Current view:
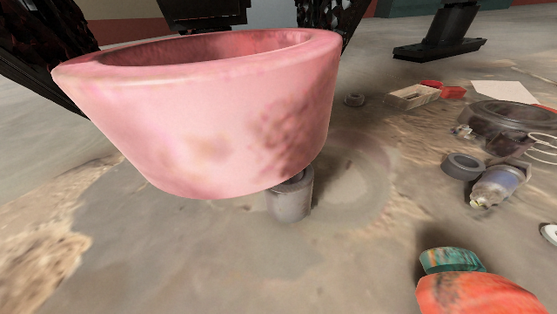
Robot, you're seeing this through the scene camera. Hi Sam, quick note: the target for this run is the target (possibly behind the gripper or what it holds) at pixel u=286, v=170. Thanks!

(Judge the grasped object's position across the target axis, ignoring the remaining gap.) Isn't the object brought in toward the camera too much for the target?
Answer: No
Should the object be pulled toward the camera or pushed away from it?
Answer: pulled
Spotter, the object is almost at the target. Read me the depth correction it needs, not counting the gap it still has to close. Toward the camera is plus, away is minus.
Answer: +4 mm
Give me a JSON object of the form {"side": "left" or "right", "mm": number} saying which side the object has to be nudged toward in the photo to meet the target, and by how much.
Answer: {"side": "right", "mm": 18}
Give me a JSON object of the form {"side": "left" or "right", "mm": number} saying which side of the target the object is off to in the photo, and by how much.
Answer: {"side": "left", "mm": 18}
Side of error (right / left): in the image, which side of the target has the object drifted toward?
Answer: Left
